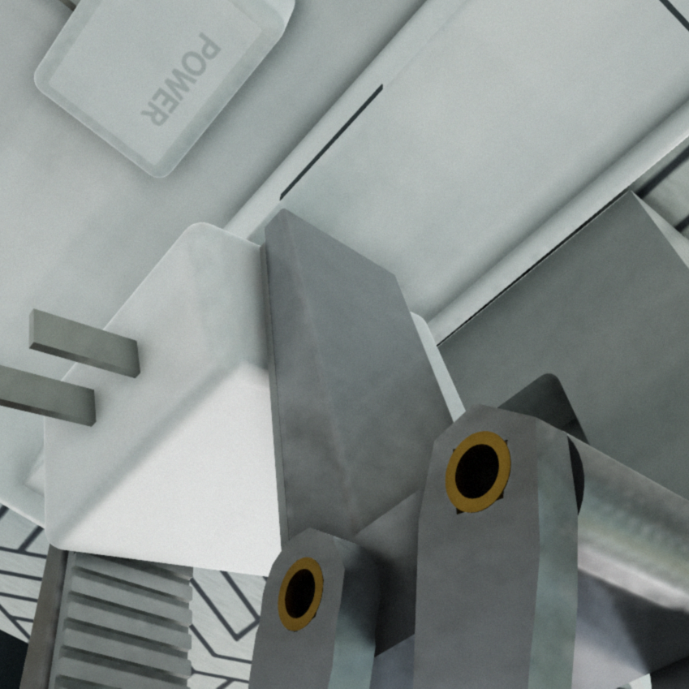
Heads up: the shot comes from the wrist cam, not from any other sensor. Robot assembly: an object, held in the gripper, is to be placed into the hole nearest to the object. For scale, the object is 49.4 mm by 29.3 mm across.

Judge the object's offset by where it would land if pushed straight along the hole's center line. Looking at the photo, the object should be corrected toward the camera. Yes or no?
No

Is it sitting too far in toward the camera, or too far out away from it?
Too far in toward the camera

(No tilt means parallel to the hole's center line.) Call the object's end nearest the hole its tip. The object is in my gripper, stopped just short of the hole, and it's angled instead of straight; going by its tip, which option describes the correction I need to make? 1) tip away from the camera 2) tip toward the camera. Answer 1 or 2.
2

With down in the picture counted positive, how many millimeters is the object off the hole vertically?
1 mm

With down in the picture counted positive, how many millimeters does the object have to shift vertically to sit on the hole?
-1 mm

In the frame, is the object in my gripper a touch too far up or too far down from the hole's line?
down

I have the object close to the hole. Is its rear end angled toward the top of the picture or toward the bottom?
Bottom
